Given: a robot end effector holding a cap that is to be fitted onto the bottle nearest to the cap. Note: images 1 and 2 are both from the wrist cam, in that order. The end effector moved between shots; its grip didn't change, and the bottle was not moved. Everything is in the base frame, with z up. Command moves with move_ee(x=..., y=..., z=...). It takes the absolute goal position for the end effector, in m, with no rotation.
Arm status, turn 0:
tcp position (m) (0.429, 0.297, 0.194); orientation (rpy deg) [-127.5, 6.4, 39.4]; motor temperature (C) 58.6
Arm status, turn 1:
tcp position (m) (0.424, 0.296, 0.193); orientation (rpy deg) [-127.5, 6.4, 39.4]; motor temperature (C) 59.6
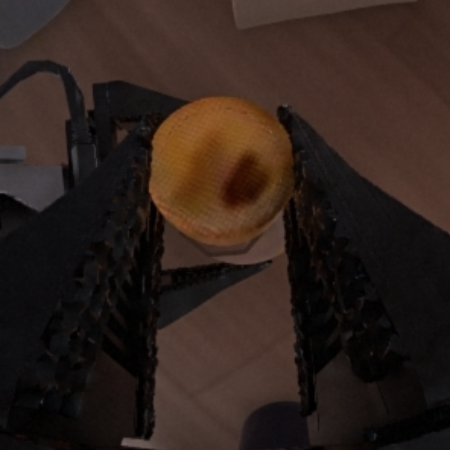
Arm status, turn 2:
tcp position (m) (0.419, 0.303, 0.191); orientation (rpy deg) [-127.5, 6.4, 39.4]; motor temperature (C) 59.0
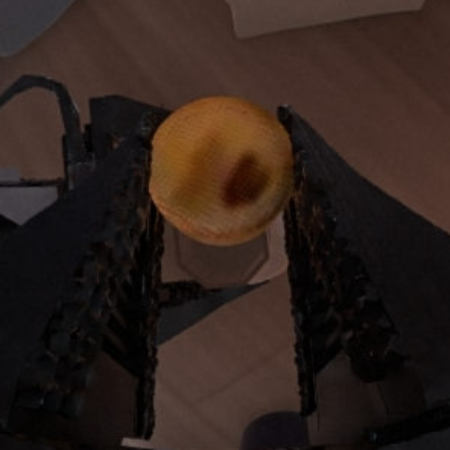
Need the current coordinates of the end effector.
(0.419, 0.303, 0.191)
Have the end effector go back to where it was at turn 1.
move_ee(x=0.424, y=0.296, z=0.193)
